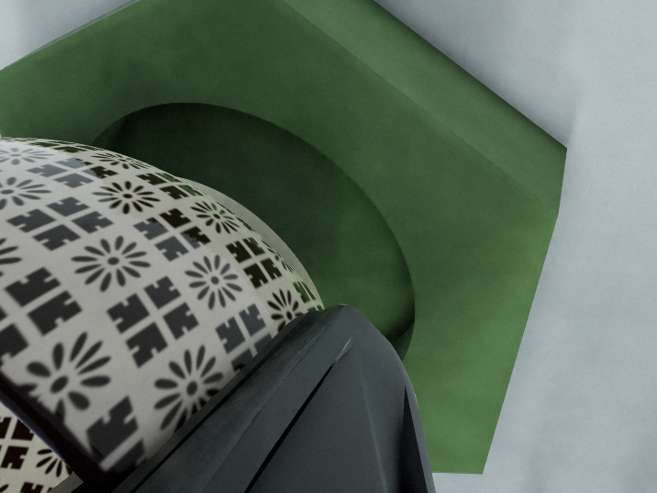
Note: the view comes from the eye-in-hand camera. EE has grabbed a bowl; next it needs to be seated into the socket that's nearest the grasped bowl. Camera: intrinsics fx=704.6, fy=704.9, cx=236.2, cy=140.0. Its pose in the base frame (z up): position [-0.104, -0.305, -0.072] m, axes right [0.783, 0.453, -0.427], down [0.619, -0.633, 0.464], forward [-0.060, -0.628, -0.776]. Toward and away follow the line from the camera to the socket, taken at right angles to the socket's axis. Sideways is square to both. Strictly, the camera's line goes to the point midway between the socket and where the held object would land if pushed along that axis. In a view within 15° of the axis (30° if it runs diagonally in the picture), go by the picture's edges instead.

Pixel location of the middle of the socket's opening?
[227, 271]

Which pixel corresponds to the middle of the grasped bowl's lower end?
[203, 295]

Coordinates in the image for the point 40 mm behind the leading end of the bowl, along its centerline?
[57, 461]

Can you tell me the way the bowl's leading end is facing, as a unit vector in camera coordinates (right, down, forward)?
[0.50, -0.45, 0.74]

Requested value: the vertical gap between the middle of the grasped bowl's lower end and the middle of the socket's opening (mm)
13.1 mm

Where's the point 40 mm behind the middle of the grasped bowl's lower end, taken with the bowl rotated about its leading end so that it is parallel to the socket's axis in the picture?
[75, 470]

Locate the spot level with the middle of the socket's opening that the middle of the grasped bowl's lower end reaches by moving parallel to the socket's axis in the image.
[232, 254]

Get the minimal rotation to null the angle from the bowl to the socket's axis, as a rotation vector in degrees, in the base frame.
[-3, 4, 0]

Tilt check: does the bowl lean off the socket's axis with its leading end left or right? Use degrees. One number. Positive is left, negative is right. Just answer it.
-4

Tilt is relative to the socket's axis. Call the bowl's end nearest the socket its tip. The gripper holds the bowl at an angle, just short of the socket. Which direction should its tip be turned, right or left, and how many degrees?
Left, 4 degrees

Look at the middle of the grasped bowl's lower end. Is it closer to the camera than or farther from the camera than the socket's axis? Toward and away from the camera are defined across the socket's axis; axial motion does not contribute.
Closer

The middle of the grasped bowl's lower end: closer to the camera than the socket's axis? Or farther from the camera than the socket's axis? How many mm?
Closer, 5.1 mm

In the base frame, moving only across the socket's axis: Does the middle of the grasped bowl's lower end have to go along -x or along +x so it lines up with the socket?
+x

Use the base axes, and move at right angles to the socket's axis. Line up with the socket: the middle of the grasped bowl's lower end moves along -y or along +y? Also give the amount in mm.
-y, 5.0 mm

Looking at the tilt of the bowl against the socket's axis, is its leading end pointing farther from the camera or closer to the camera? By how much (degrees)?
Closer, 3 degrees

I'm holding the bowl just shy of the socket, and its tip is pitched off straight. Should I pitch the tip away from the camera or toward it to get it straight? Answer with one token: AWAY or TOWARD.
AWAY

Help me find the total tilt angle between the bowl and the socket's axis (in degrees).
5 degrees
